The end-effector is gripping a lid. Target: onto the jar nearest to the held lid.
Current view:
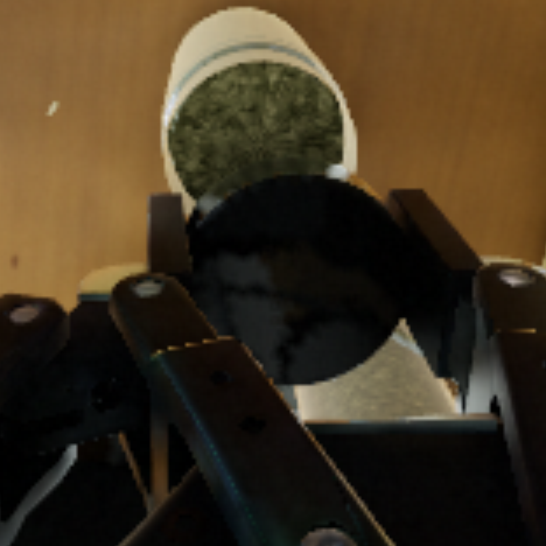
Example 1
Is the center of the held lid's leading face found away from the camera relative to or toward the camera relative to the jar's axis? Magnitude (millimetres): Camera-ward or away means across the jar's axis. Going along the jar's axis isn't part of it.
away, 22 mm
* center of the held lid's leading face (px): [286, 259]
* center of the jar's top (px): [257, 146]
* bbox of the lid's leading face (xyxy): [177, 154, 395, 356]
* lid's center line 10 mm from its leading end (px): [294, 280]
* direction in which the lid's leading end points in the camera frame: [-0.02, -0.30, 0.95]
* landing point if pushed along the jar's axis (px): [281, 237]
